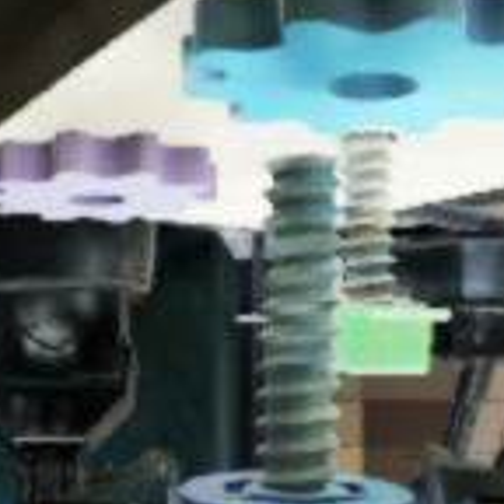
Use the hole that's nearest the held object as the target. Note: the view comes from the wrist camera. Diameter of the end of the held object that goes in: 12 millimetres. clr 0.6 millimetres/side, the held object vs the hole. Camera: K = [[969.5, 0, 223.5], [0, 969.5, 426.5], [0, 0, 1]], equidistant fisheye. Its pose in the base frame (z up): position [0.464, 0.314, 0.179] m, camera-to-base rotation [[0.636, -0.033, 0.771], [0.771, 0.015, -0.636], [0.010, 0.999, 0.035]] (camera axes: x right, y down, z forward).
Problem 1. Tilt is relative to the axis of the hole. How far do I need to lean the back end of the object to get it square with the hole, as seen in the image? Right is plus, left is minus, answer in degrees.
2°

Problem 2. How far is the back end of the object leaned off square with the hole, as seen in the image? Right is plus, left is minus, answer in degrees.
-2°

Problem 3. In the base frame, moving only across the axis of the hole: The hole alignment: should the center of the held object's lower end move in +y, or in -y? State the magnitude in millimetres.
9 mm +y

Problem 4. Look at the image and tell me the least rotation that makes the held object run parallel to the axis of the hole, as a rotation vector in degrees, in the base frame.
[-5, -3, 0]

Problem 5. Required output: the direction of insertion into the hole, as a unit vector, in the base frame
[0.00, 0.00, -1.00]

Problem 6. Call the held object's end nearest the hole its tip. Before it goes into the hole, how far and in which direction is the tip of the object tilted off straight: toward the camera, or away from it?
5° toward the camera

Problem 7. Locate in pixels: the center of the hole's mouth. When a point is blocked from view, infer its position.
[372, 87]

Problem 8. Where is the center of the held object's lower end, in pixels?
[300, 157]

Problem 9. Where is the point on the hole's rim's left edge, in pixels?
[325, 88]

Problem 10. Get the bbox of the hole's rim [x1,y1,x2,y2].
[325, 72, 419, 101]

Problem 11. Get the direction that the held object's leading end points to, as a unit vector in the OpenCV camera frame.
[0.02, -0.99, -0.12]

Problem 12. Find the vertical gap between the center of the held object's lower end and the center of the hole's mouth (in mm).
10

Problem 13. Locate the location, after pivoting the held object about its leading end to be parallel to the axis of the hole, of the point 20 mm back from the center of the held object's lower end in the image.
[303, 299]
